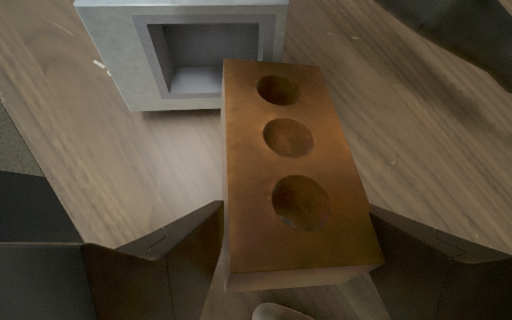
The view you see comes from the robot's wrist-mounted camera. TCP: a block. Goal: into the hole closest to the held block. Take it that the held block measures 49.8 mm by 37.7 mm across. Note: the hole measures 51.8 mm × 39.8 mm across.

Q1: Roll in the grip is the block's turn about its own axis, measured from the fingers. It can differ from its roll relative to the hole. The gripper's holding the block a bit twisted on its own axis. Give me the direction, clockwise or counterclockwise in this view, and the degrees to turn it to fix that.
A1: Counterclockwise, 11.3°
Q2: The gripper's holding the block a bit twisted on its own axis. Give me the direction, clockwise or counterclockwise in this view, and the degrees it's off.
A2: Clockwise, 11.3°
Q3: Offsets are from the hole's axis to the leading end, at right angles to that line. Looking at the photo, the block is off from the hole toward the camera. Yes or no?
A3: No
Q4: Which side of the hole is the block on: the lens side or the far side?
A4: the far side
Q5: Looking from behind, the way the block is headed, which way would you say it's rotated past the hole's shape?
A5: Clockwise.
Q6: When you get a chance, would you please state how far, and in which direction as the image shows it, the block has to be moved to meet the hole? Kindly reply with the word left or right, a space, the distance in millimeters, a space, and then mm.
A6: left 28.2 mm
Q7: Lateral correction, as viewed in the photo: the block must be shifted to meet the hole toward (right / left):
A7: Left
